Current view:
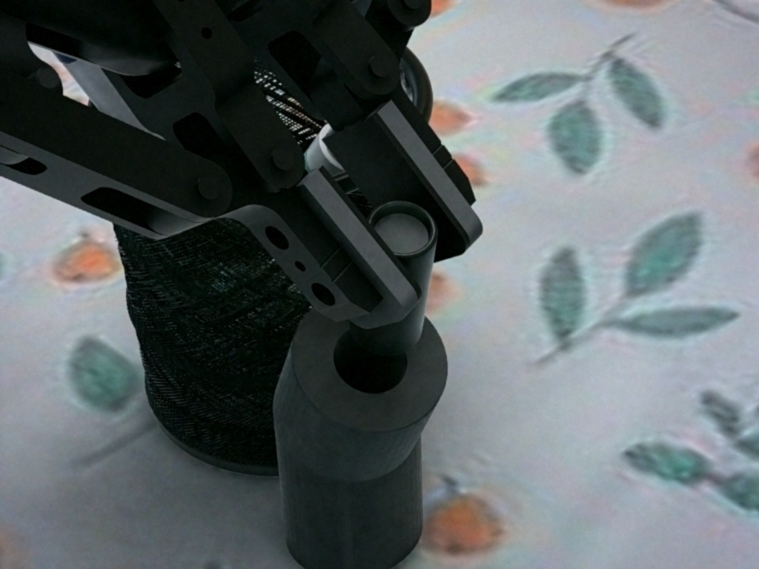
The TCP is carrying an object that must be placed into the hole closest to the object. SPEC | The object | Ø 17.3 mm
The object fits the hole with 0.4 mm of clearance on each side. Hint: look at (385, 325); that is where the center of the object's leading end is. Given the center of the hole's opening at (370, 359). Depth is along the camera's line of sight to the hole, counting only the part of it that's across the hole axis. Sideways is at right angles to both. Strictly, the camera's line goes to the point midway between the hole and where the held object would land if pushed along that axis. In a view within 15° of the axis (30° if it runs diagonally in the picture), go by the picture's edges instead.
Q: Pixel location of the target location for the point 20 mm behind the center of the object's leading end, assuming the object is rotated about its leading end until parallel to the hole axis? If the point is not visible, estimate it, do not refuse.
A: (402, 286)
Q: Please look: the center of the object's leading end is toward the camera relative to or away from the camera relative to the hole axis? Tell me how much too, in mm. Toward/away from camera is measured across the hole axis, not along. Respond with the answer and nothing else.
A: 5 mm away
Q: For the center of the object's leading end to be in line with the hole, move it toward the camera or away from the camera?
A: toward
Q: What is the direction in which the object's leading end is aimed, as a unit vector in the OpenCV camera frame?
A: [-0.09, 0.56, 0.82]
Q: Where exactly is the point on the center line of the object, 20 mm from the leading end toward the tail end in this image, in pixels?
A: (393, 278)
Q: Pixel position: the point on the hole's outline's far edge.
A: (383, 328)
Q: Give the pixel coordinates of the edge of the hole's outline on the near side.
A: (356, 389)
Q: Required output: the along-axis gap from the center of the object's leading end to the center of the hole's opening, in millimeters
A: 8
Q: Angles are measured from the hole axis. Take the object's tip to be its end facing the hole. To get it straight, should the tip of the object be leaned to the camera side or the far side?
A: Lean it 3° to the far side.
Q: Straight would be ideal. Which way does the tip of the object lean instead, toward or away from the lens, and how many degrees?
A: Toward the lens, 3°
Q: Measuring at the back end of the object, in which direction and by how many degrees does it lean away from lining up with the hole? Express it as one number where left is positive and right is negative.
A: +8°
